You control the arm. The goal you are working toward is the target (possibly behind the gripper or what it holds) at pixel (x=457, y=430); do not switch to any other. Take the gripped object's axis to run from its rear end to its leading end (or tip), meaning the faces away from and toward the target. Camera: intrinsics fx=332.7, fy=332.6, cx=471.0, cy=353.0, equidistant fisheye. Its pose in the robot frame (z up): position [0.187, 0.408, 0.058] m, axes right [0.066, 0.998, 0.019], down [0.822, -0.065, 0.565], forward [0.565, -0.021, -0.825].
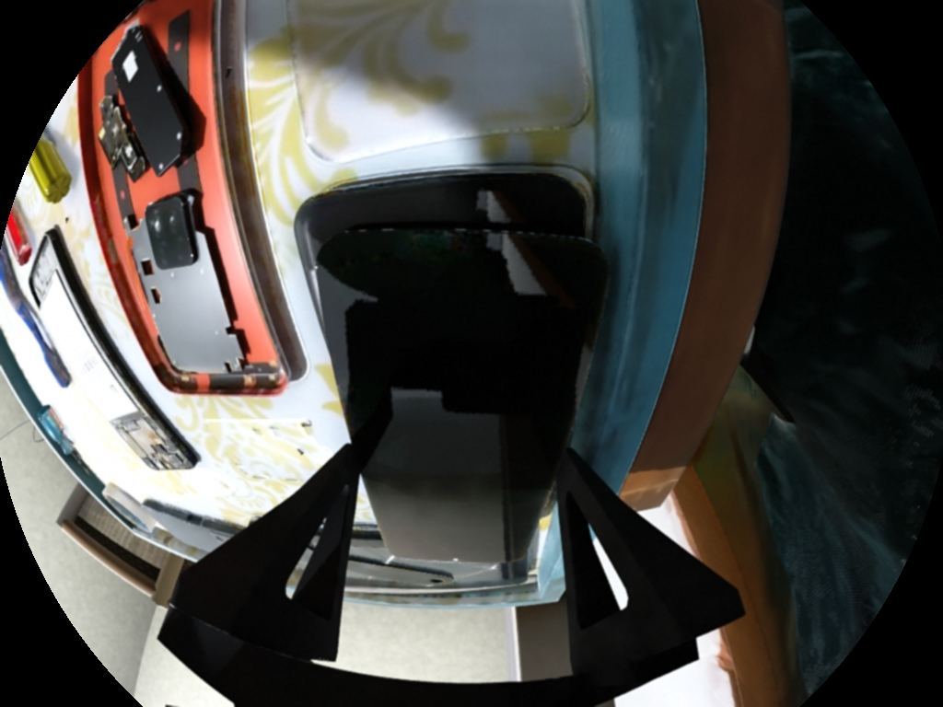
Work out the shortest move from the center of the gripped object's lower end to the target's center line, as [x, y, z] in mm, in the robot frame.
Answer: [-11.7, 0.9, 0.0]
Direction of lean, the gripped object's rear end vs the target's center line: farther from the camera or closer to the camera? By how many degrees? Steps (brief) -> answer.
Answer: Leading end at [457, 468]
10 mm back along its center line: [456, 491]
If it were straight, that would be at [457, 492]
The difference has a component of 0.9 px closer to the camera
At about 1.5 px/mm, that's 0.9 / 1.5 = 0.6 mm
Its rear end leans asin(0.6 / 10) = 3° that way, so its leading end points farther from the camera
Answer: closer, 3 degrees
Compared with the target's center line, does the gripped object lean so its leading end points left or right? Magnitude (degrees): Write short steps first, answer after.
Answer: Leading end at [457, 468]
10 mm back along its center line: [456, 491]
If it were straight, that would be at [457, 492]
The difference has a component of 0.8 px left
At about 2.94 px/mm, that's 0.8 / 2.94 = 0.3 mm
Its rear end leans asin(0.3 / 10) = 2° that way, so its leading end points right
Answer: right, 2 degrees
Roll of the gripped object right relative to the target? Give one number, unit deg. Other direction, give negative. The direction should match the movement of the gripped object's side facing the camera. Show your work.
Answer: Across its leading end, its midline runs from [358, 462] to [557, 469]
Matched to the target, that would run from [361, 467] to [559, 463]
So it's rolled about 5° right
Answer: +5
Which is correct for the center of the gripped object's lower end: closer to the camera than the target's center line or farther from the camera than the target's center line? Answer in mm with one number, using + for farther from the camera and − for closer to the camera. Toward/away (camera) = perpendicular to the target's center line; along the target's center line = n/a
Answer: +11.7
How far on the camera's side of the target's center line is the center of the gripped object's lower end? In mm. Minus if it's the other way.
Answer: -11.7
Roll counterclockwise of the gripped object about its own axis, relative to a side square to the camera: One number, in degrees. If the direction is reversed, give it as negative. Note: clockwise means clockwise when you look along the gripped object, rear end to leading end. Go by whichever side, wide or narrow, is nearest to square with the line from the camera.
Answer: +1
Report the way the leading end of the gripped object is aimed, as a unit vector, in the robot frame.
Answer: [0.06, 0.02, -1.00]
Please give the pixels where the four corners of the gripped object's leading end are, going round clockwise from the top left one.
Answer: [314, 232], [613, 241], [524, 559], [390, 554]
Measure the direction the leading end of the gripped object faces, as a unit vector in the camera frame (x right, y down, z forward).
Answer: [0.01, -0.51, 0.86]
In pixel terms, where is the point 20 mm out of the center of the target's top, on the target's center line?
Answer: [456, 476]
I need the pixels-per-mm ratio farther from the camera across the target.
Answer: 1.9
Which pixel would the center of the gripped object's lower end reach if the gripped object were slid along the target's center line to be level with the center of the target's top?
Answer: [458, 450]
